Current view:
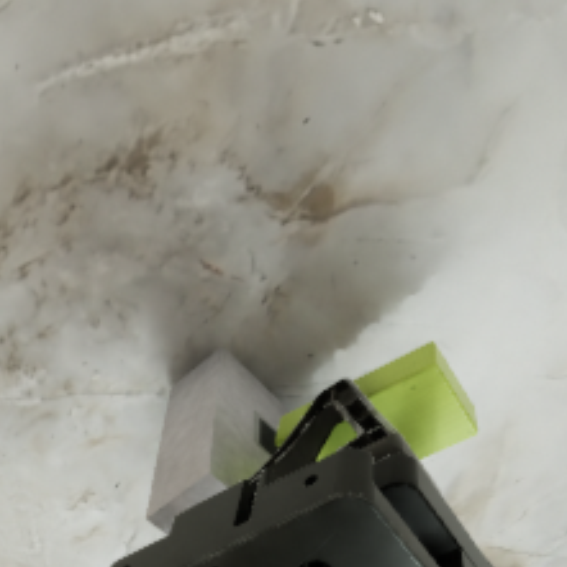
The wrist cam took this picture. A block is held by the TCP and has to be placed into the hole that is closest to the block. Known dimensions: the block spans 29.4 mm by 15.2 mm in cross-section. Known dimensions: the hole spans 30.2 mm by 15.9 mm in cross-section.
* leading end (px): [301, 460]
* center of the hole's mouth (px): [288, 457]
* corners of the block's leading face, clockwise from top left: [279, 415], [327, 475], [323, 503], [272, 443]
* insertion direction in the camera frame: [-0.78, 0.53, 0.33]
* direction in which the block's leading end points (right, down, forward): [-0.83, 0.39, 0.40]
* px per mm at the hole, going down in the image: 2.9
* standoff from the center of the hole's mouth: 4.9 mm
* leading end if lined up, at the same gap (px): [299, 449]
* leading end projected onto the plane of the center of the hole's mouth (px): [290, 467]
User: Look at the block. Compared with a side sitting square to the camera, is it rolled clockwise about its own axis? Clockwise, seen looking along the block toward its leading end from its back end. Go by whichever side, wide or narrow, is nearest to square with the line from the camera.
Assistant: no
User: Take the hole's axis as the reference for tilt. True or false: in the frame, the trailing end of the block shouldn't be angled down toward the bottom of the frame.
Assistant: True
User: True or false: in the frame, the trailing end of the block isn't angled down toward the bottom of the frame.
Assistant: False
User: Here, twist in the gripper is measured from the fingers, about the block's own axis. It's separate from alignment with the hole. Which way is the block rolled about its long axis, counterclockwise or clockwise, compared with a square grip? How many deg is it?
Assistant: 0 degrees
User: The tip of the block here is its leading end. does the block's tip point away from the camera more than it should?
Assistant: yes
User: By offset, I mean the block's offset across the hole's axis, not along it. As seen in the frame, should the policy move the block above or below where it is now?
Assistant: Above
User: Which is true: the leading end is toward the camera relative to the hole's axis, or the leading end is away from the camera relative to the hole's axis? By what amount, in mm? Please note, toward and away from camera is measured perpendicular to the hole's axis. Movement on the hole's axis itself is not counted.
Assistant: Can't tell exactly from this view: probably between 12.0 mm toward and 2.0 mm toward. A closer look or another angle would help.
